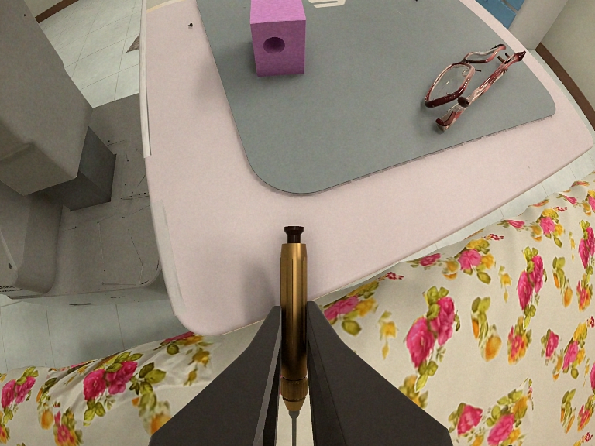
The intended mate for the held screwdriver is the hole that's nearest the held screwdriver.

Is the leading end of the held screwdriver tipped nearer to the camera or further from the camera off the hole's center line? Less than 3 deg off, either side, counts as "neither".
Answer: Nearer
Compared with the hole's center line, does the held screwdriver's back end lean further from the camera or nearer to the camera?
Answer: Further
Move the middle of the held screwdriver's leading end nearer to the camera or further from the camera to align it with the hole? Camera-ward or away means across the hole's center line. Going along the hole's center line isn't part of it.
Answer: Nearer
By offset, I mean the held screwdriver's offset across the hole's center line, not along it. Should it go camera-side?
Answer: Yes.
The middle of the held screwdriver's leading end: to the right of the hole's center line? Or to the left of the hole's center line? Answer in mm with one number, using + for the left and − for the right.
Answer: -2.4
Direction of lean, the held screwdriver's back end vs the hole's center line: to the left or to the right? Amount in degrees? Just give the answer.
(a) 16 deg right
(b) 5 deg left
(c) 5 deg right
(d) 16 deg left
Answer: b
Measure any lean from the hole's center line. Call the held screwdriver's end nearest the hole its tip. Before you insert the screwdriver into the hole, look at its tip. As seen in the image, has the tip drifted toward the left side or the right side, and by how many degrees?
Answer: The right side, 5 degrees
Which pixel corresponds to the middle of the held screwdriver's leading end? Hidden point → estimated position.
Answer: (293, 226)
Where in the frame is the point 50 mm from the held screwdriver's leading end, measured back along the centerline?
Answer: (293, 350)
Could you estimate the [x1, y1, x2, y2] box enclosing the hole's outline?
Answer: [263, 37, 285, 53]
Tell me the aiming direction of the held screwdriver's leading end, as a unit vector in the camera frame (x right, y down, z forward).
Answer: [0.00, -0.99, 0.14]
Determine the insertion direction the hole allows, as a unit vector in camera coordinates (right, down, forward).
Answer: [-0.09, -0.94, 0.33]
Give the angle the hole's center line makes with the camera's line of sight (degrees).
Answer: 35 deg
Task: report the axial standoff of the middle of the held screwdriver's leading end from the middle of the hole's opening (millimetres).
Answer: 110.3 mm
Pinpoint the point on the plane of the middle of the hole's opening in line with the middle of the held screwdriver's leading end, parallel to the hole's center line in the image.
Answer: (278, 52)
